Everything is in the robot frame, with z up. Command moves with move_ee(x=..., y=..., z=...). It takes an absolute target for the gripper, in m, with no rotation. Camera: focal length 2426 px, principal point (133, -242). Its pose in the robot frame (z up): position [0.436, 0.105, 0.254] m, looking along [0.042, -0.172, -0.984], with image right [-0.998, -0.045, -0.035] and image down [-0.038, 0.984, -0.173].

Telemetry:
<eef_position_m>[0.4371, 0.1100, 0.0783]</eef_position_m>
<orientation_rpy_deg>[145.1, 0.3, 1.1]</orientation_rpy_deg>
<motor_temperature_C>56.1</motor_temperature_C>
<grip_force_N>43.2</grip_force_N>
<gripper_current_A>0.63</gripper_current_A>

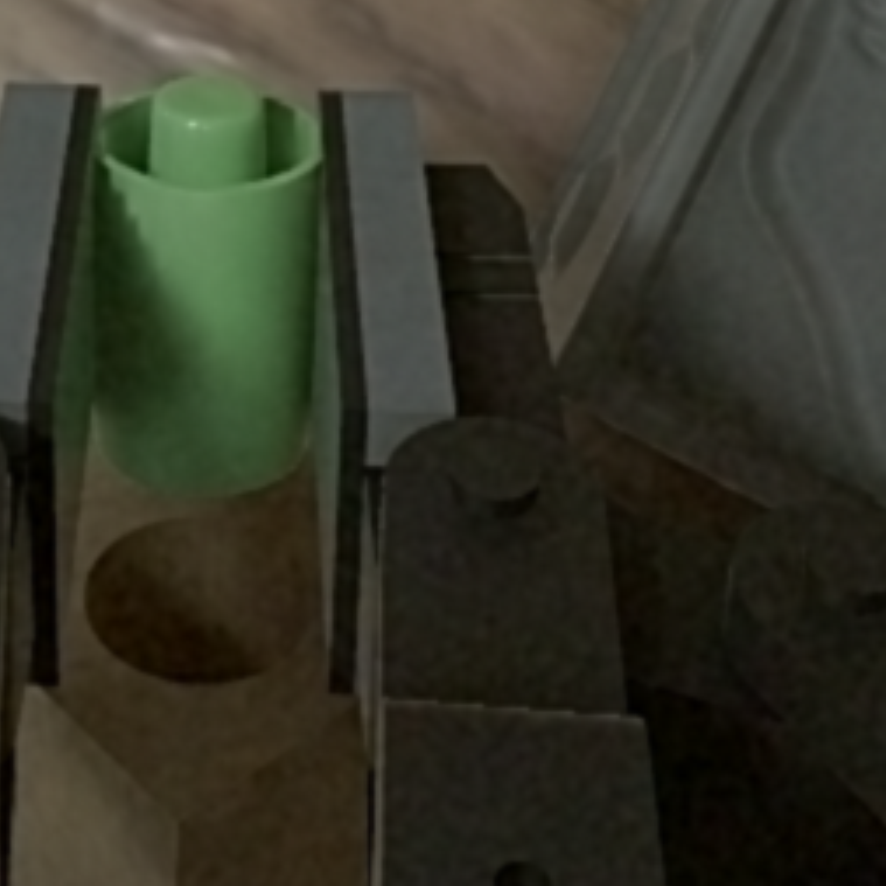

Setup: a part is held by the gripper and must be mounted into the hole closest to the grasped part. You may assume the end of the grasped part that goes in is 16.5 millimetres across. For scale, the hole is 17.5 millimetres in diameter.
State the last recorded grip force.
43.2 N
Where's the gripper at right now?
[0.4371, 0.1100, 0.0783]
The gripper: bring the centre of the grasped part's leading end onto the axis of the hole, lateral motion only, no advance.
move_ee(x=0.4369, y=0.1091, z=0.0770)
